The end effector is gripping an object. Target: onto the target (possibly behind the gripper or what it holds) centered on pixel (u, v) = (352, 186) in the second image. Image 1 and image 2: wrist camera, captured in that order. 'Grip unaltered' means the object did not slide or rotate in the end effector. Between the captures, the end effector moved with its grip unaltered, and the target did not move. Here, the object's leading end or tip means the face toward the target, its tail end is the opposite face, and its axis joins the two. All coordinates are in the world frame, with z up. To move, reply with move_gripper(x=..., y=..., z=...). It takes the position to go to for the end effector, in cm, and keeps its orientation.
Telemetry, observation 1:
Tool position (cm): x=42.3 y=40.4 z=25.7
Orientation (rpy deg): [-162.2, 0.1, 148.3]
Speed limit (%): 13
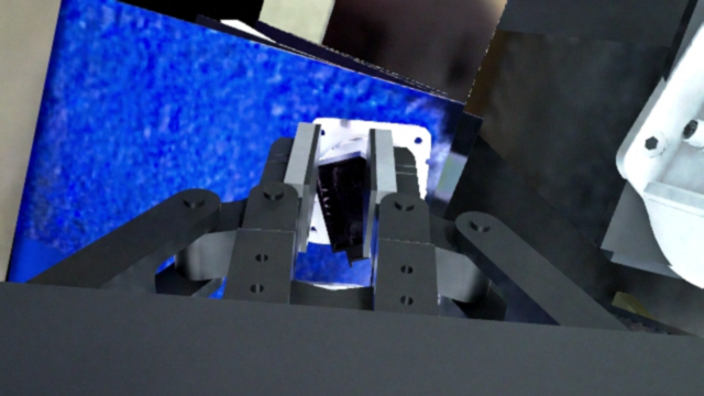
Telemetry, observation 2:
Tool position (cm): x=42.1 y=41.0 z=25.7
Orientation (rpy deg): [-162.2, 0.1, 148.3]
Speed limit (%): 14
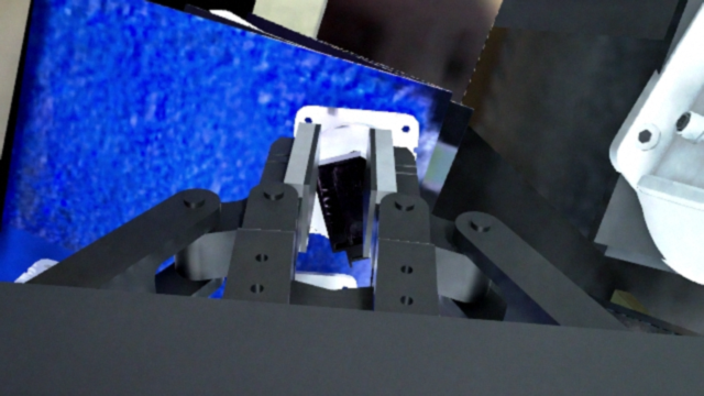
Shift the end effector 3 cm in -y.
move_gripper(x=42.1, y=38.0, z=25.7)

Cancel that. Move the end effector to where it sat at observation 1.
move_gripper(x=42.3, y=40.4, z=25.7)
